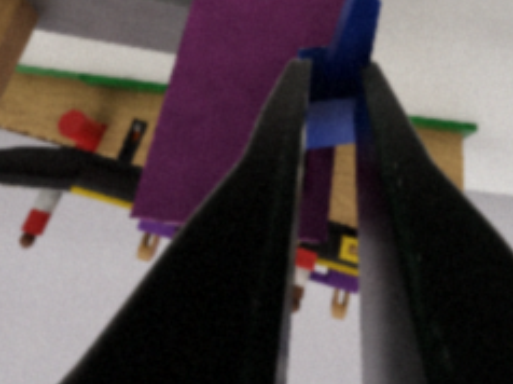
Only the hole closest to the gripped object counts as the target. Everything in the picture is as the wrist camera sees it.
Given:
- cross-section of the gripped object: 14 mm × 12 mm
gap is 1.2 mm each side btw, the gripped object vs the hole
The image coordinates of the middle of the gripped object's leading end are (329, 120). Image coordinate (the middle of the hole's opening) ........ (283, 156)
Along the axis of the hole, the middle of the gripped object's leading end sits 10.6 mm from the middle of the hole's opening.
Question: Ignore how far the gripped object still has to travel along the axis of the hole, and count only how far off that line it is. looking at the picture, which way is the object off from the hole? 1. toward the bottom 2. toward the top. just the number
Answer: 2

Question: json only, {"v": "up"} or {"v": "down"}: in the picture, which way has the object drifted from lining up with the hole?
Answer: {"v": "up"}

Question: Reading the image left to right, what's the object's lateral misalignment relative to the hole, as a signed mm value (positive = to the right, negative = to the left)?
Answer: +10.7 mm

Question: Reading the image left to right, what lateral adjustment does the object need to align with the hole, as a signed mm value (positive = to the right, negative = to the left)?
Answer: -10.7 mm

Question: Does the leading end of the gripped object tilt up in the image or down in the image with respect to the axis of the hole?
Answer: Down

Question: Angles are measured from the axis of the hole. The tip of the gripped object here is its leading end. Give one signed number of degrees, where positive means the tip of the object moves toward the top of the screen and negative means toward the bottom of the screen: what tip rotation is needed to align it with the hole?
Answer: 10

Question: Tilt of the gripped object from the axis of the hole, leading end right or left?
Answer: Right

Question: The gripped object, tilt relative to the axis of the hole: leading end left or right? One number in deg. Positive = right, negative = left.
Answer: 4

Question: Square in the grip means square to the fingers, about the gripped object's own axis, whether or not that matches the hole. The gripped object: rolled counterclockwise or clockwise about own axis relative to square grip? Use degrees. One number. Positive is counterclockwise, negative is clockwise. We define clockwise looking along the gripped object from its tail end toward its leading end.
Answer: 9

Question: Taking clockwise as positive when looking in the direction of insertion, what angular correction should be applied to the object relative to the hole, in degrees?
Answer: 13°
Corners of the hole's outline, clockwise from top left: (256, 121), (318, 130), (311, 192), (245, 183)
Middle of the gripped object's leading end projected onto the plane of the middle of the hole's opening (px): (325, 128)
